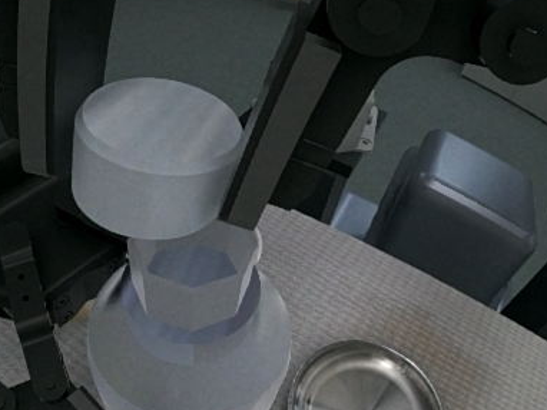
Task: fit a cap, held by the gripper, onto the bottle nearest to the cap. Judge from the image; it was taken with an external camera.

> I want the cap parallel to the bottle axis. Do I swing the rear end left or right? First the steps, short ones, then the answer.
Leading end at [148, 183]
10 mm back along its center line: [156, 143]
If it were straight, that would be at [147, 142]
The difference has a component of 9.1 px right
At about 5.31 px/mm, that's 9.1 / 5.31 = 1.7 mm
Its rear end leans asin(1.7 / 10) = 10° that way, so its leading end points left
Answer: left
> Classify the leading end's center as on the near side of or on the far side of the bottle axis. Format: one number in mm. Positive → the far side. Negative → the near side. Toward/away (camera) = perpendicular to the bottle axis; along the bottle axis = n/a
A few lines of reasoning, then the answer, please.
Leading end at [148, 183], bottle at [192, 240]
Gap along the axis ≈ 5.7 mm
Pushed straight on, it lands at [149, 204]
Its miss has a component of 37.2 px to the far side
Scale that way ≈ 3.4 px/mm
Offset = 37.2 / 3.4 = 10.9 mm
Answer: 10.9
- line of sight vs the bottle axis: 43°
